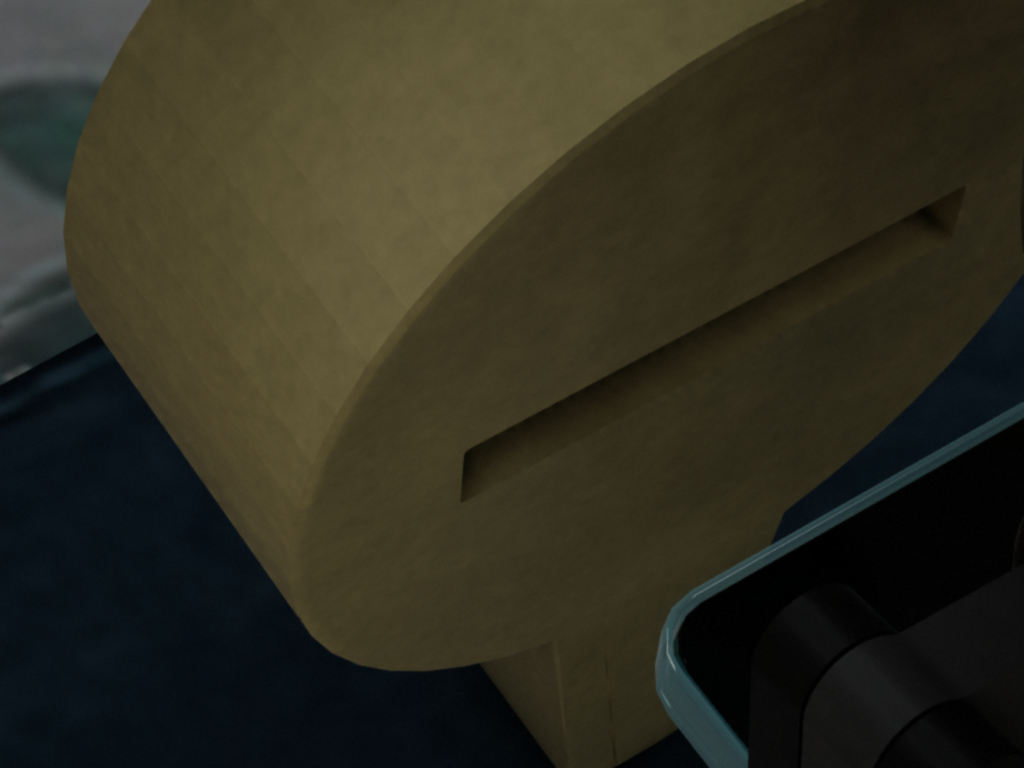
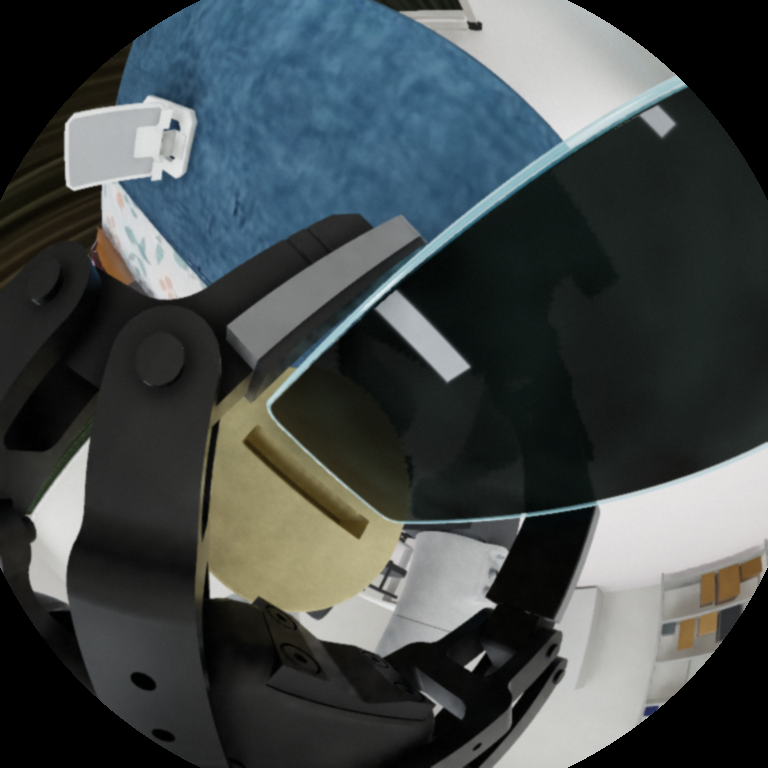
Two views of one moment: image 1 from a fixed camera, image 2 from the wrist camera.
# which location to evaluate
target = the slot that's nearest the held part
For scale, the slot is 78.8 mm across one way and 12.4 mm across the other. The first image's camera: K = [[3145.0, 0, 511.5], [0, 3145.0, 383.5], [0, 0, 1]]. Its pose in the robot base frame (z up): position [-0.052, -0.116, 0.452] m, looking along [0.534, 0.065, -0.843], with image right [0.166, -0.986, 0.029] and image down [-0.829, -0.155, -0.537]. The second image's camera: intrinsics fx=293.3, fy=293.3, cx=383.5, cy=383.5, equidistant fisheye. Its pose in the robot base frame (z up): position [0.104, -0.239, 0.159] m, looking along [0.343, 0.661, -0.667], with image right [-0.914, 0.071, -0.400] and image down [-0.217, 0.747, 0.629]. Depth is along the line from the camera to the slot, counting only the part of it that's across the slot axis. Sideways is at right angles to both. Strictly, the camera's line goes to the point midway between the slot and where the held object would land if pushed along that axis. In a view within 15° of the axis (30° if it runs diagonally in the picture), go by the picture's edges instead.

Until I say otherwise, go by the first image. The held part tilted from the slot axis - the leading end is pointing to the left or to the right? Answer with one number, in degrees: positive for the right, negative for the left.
-0.7

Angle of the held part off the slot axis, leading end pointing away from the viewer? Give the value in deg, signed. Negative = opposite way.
+0.7

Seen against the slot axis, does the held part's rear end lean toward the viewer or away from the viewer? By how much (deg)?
0.7 deg toward

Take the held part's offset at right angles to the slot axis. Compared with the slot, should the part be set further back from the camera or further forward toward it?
Further forward

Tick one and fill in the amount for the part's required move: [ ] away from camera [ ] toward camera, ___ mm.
Toward camera, 8 mm
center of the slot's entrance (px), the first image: (718, 340)
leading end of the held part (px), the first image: (873, 502)
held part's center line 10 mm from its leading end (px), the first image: (921, 559)
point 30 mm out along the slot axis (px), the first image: (859, 511)
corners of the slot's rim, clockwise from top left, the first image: (464, 451), (967, 184), (951, 239), (460, 504)
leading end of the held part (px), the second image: (334, 464)
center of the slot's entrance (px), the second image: (309, 487)
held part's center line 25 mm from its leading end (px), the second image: (368, 455)
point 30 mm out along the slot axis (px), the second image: (339, 482)
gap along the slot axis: 27 mm
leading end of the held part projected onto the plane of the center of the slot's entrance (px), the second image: (308, 471)
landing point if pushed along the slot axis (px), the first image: (746, 349)

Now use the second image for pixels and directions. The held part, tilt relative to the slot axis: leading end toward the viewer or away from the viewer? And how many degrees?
0.9 deg away
